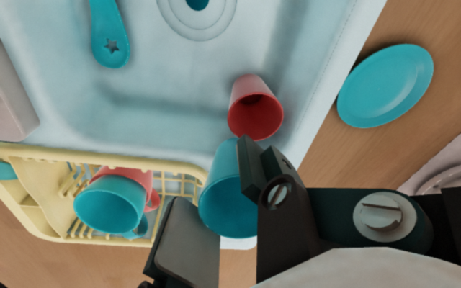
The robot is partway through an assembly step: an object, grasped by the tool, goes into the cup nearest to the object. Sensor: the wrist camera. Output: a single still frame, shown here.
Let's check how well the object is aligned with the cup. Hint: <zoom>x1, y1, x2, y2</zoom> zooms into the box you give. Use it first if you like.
<zoom>130, 20, 380, 270</zoom>
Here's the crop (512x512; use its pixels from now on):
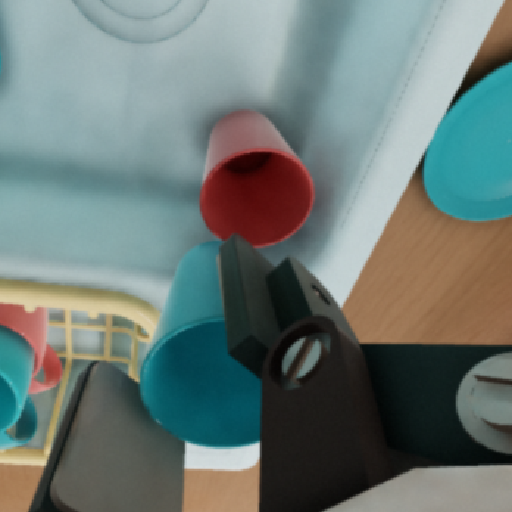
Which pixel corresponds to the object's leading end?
[218, 279]
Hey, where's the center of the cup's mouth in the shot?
[256, 202]
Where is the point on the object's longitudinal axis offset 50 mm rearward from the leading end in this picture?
[225, 378]
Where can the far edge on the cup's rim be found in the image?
[260, 245]
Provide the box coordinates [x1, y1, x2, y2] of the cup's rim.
[202, 151, 311, 245]
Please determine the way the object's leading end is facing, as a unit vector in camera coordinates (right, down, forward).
[0.00, -0.43, 0.90]
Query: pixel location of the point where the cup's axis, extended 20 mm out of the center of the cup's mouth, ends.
[264, 234]
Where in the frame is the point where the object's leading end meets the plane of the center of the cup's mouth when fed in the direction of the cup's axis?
[216, 248]
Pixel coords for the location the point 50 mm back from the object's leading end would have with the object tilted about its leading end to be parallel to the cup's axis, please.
[227, 407]
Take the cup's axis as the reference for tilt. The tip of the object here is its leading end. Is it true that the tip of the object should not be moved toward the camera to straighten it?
No
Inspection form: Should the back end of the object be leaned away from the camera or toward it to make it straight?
The back end should be leaned 12° away from the camera.
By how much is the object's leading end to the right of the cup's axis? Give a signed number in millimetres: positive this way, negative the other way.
-17.5
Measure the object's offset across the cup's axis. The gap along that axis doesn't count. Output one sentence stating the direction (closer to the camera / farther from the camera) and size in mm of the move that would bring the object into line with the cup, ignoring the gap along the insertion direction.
Move it 18.2 mm closer to the camera.
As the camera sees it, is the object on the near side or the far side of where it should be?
the far side
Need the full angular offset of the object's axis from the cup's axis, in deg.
13°
